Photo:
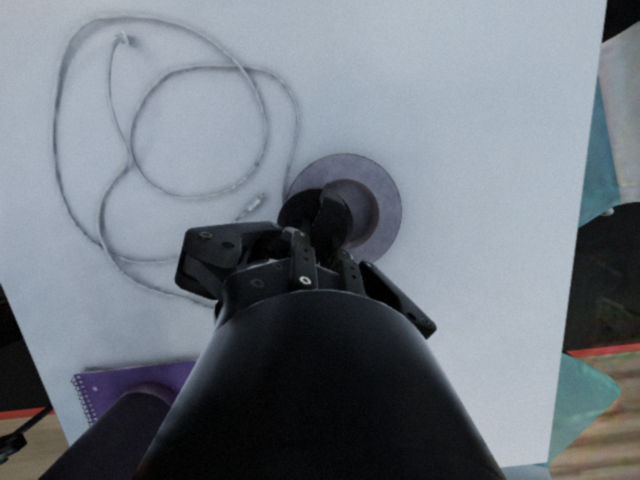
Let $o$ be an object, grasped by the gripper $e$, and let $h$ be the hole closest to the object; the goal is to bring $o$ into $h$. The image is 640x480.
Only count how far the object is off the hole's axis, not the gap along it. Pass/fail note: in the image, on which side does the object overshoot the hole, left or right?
Left
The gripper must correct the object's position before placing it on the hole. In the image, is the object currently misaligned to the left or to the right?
To the left
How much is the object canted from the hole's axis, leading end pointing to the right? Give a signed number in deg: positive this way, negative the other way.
0
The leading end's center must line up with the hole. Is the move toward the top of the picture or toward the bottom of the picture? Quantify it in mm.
up, 7.6 mm
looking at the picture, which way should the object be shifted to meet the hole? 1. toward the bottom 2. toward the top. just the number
2
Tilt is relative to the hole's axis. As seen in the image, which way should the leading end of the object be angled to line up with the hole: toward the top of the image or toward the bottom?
bottom
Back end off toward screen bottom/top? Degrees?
Toward screen bottom, 11°
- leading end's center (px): (315,223)
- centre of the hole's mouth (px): (343,215)
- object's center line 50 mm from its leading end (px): (315,241)
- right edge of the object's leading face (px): (351,223)
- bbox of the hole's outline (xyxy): [307, 179, 378, 249]
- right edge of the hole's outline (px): (379,215)
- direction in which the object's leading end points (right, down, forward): [-0.03, -0.38, 0.92]
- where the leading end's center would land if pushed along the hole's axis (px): (315,222)
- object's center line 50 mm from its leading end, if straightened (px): (315,230)
